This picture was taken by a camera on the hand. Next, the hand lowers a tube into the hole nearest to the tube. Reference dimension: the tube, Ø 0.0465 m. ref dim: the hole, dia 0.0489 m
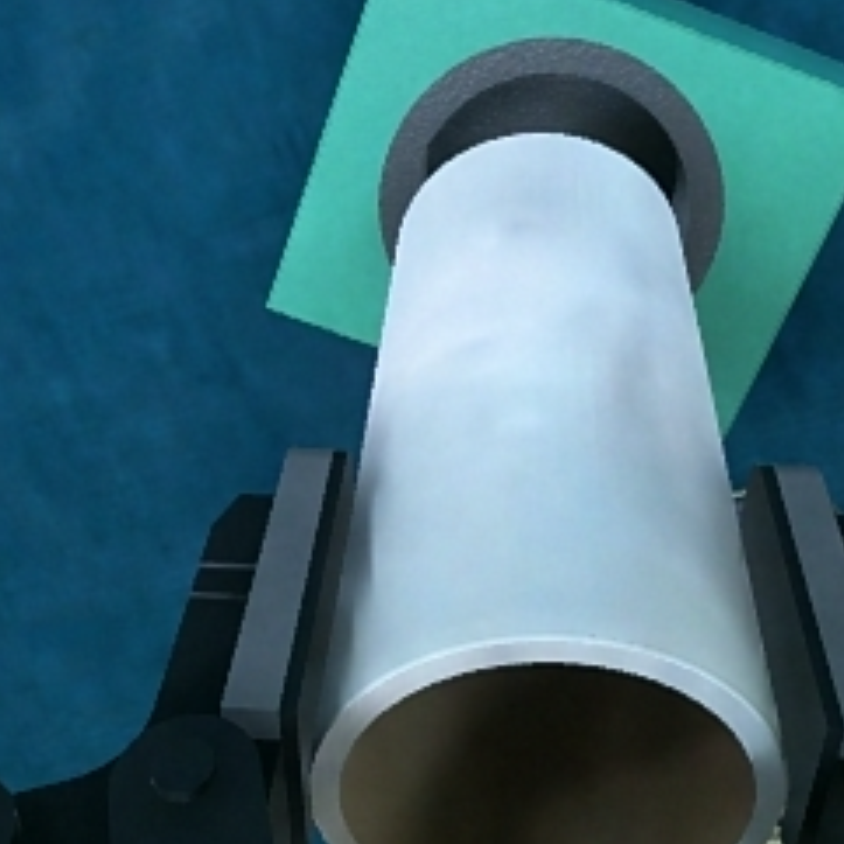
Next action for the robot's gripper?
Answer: Tilt the tube's rear end 12° toward the viewer, pivoting on its leading end. Move the tube 1.7 mm to the right and 3.1 mm toward the viewer. Then slide it straight in.
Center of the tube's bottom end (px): (538, 261)
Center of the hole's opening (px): (550, 211)
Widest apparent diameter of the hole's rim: 277 px
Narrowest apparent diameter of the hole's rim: 264 px
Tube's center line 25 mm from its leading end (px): (539, 354)
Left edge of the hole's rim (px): (410, 206)
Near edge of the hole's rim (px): (555, 72)
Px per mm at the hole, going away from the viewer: 5.4
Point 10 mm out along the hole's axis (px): (549, 229)
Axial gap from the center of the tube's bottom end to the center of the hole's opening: 17.3 mm
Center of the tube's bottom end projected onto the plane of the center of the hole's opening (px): (540, 227)
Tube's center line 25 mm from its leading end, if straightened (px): (535, 322)
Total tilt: 12°
